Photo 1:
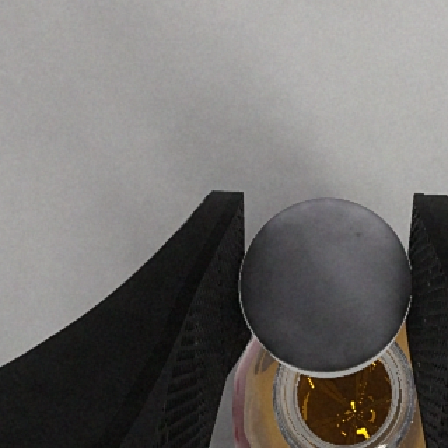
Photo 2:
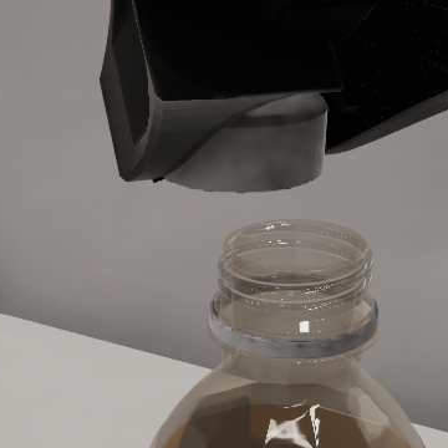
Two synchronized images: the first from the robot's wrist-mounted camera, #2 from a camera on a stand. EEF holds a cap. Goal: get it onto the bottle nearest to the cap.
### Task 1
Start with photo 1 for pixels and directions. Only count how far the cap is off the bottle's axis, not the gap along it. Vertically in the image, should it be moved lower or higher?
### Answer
Lower
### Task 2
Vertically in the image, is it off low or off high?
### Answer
High
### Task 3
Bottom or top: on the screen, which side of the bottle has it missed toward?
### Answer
top
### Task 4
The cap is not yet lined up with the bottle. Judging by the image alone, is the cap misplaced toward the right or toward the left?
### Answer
Toward the left
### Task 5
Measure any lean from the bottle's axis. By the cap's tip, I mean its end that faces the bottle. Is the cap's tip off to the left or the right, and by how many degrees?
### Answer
The left, 2°
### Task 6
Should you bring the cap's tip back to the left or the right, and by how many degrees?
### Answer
The right, 2°
